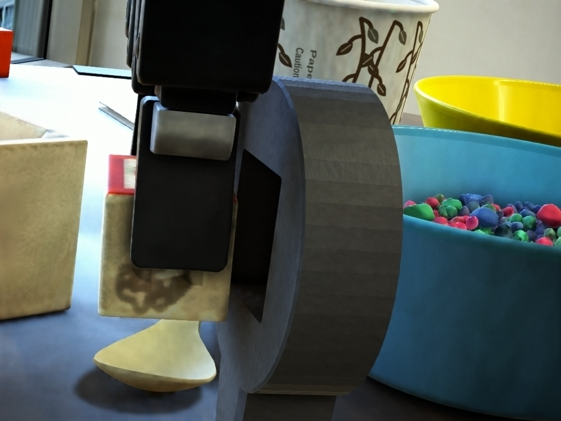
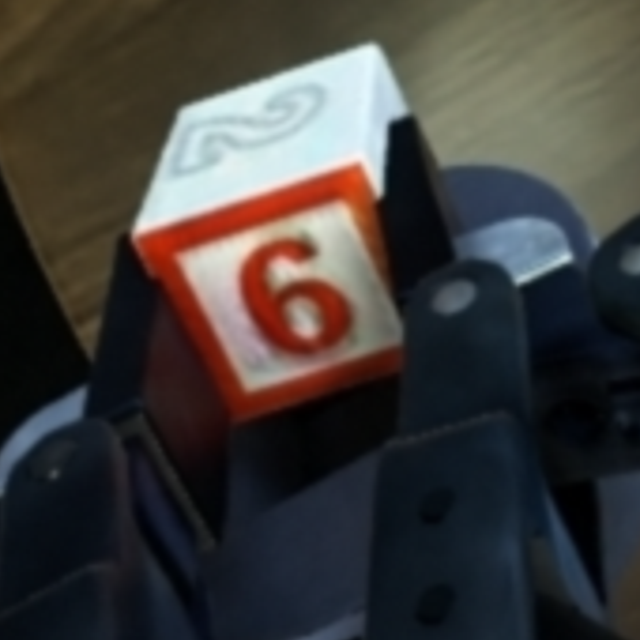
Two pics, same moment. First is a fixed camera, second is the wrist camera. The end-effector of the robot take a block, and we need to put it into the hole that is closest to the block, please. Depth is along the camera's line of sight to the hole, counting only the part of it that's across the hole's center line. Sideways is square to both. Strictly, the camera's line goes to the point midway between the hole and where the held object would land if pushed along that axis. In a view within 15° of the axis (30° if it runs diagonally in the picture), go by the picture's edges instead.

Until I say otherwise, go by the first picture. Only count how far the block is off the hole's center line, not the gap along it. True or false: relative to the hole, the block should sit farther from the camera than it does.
False
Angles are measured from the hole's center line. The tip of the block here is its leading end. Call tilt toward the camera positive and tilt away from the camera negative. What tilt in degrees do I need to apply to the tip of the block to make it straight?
-10°
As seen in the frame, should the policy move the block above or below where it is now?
Above
